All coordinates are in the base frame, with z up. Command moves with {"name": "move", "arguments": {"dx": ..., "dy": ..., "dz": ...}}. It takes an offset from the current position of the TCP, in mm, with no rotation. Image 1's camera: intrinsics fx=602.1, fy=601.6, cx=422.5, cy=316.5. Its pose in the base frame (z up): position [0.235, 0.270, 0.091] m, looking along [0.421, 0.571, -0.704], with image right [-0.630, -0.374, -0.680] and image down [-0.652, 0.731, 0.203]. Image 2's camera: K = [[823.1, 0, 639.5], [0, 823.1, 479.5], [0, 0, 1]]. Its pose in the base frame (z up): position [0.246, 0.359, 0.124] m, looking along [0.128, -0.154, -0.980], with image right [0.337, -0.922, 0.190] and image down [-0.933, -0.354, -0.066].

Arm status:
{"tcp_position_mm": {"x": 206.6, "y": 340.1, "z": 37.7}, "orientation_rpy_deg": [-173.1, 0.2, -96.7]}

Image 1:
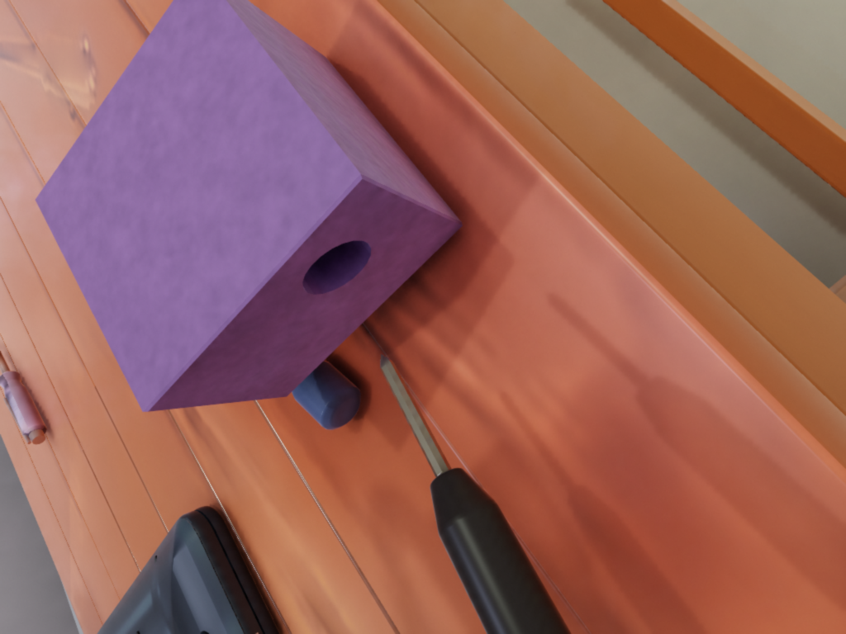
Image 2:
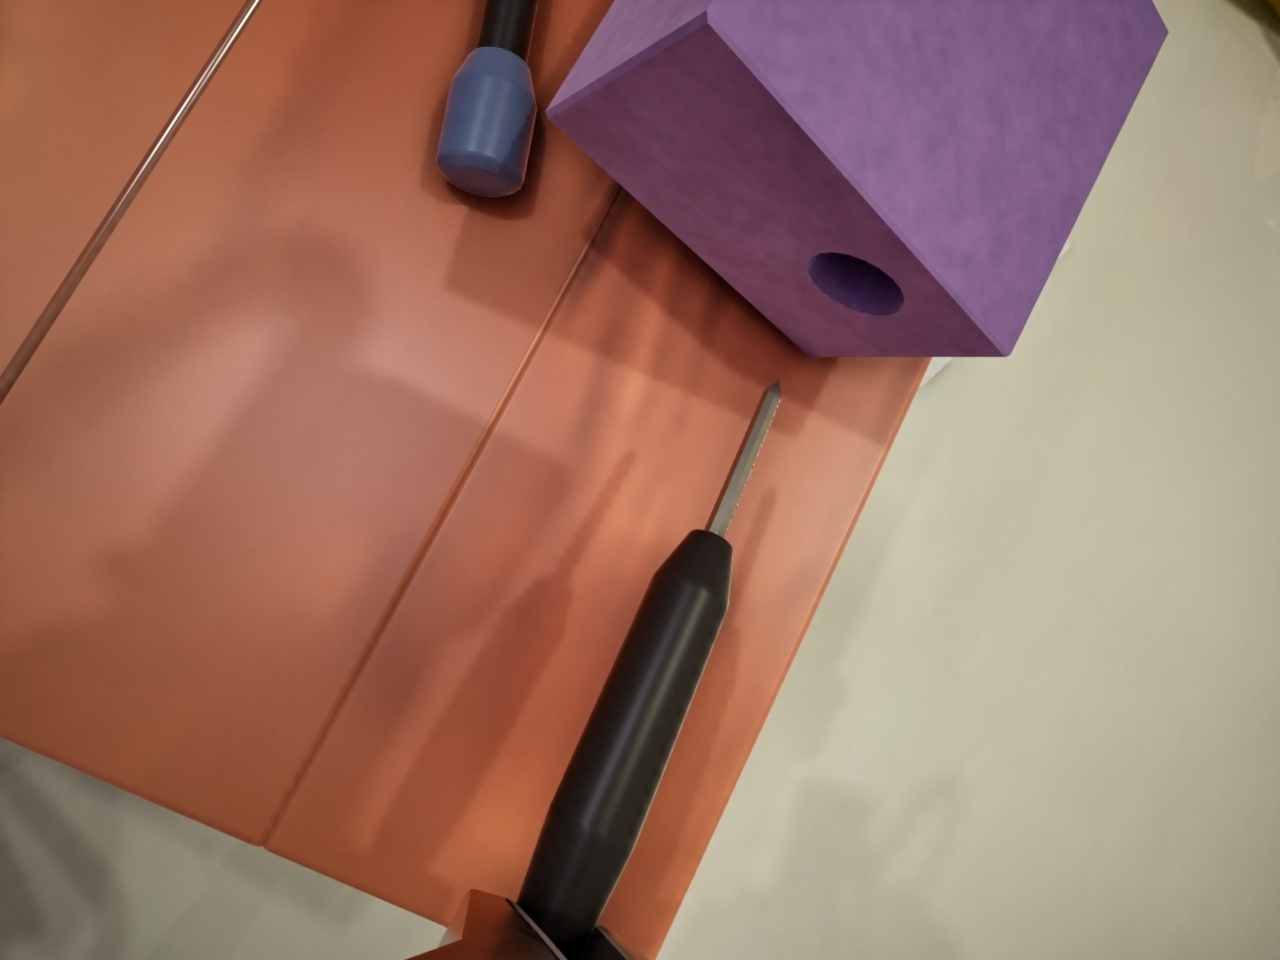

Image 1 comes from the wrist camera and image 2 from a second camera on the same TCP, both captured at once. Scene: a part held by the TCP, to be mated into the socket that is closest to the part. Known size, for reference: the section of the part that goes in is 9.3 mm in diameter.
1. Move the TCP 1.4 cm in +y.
{"name": "move", "arguments": {"dx": 0.0, "dy": 14.0, "dz": 0.0}}
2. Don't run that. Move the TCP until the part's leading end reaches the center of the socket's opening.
{"name": "move", "arguments": {"dx": 15.4, "dy": -5.5, "dz": -0.3}}
